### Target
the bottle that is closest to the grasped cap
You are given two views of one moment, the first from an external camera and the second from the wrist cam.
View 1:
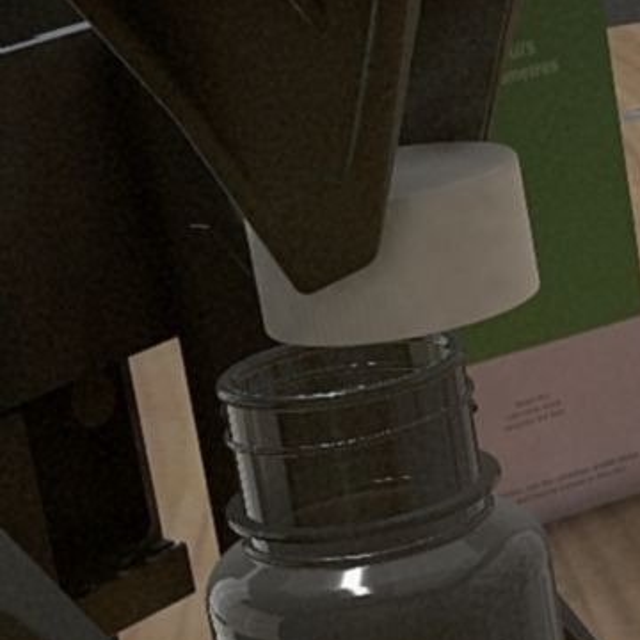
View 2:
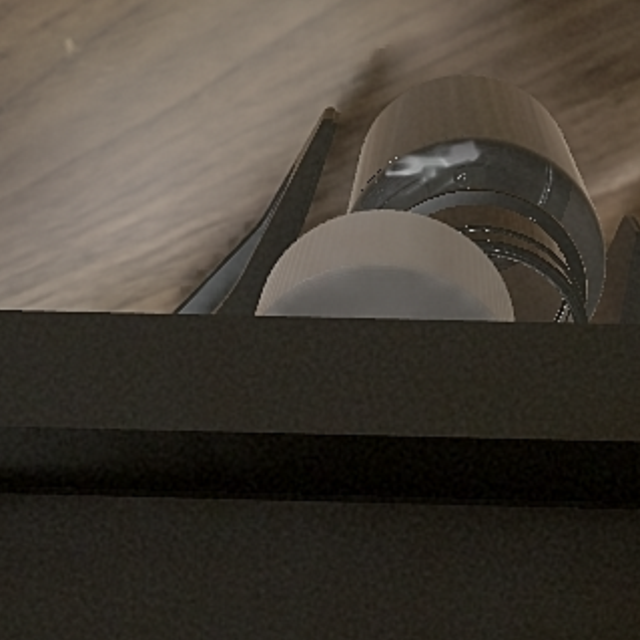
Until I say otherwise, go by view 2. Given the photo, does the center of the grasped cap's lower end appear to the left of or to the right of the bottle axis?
left
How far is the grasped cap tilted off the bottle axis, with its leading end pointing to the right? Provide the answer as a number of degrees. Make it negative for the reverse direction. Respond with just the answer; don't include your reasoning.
0
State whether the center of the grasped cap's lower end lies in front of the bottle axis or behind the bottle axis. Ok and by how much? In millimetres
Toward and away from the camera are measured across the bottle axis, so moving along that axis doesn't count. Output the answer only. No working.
4.5 mm in front
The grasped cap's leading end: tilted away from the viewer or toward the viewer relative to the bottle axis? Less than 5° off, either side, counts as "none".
none
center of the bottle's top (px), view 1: [340, 360]
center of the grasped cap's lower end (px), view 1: [403, 306]
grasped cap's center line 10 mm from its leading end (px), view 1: [390, 234]
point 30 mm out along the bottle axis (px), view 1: [300, 136]
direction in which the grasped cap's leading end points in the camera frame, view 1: [0.15, 0.94, 0.30]
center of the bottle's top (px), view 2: [478, 346]
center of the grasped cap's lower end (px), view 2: [385, 328]
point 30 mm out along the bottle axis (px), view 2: [488, 463]
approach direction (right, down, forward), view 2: [0.07, -0.33, 0.94]
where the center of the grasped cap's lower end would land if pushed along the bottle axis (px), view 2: [386, 318]
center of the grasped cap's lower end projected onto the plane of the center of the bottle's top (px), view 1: [407, 329]
